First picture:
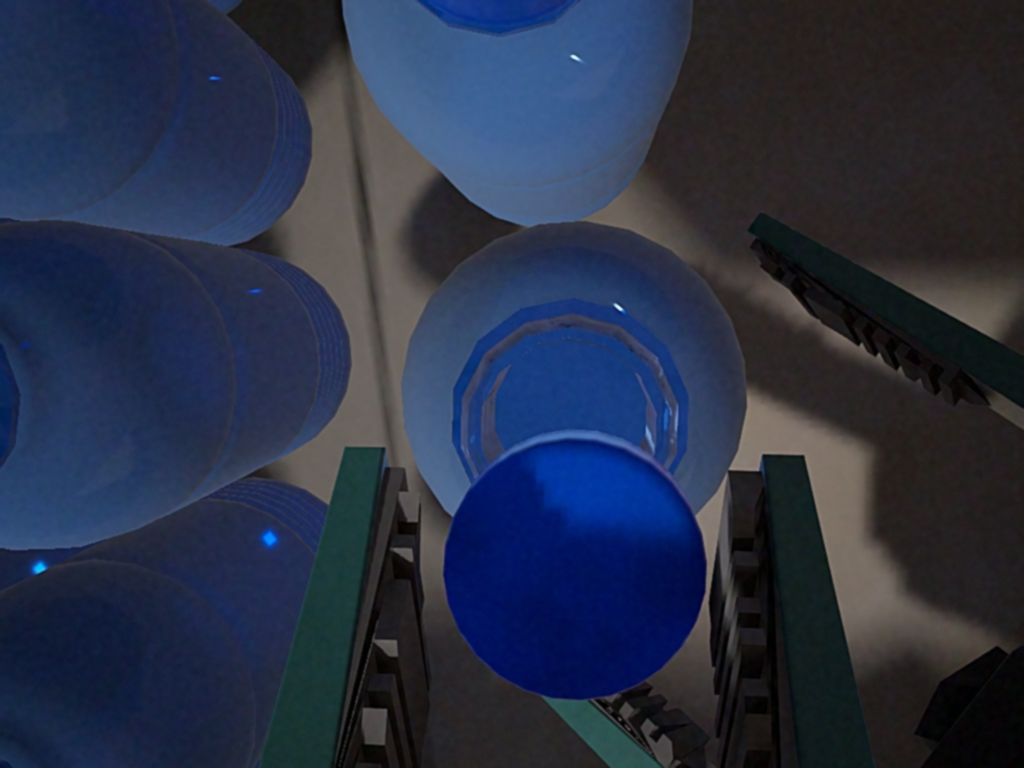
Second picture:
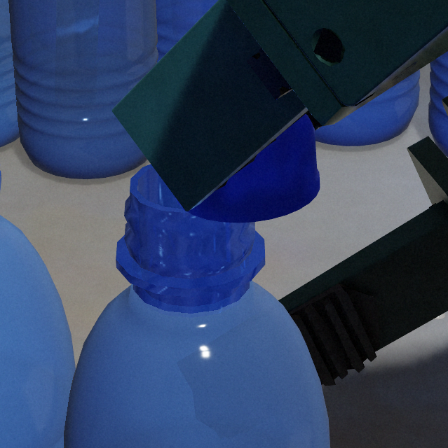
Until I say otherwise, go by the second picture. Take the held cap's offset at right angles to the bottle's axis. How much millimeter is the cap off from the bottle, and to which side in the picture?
11.9 mm to the right
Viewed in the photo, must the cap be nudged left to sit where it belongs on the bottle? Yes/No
Yes
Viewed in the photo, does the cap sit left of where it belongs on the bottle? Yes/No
No
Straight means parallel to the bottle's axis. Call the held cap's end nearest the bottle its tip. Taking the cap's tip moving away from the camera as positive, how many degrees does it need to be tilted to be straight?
2.2°
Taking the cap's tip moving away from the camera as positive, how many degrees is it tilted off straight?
-2.2°
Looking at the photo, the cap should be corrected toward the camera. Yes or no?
No
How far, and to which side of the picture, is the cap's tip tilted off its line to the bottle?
3.1° to the right
